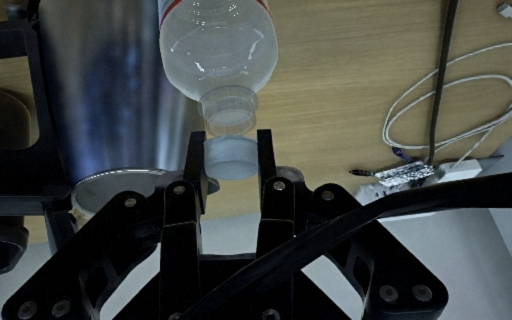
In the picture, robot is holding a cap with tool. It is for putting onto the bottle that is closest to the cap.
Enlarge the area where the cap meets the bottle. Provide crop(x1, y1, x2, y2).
crop(180, 90, 280, 190)
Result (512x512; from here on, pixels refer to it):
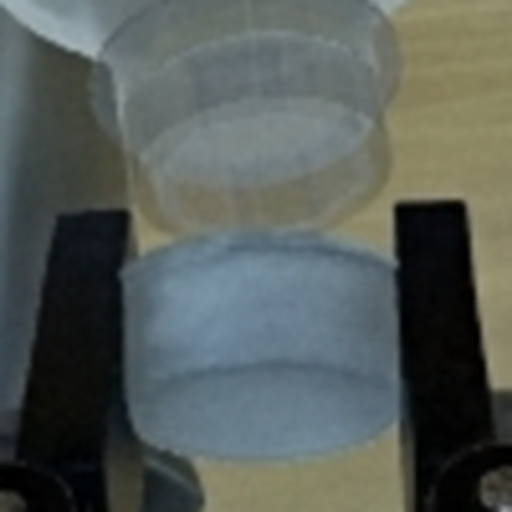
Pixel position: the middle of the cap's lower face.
[261, 296]
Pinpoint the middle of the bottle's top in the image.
[263, 179]
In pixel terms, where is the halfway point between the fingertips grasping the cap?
[265, 283]
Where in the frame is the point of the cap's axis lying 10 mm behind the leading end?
[264, 395]
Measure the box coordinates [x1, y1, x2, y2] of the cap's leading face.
[105, 227, 415, 355]
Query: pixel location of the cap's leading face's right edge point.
[416, 288]
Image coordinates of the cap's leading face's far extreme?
[273, 354]
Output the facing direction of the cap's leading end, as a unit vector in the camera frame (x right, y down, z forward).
[-0.05, -0.92, 0.38]
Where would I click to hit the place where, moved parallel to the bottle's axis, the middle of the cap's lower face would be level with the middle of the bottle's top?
[246, 194]
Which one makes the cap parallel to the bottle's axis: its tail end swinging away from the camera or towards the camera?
towards
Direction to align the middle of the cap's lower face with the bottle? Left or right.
right
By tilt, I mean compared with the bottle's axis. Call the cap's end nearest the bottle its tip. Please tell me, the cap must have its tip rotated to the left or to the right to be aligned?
To the left.
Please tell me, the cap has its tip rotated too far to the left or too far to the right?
Too far to the right.
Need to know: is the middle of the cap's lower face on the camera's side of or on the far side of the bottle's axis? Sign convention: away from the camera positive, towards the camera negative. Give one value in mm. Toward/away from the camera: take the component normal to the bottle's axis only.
2.2
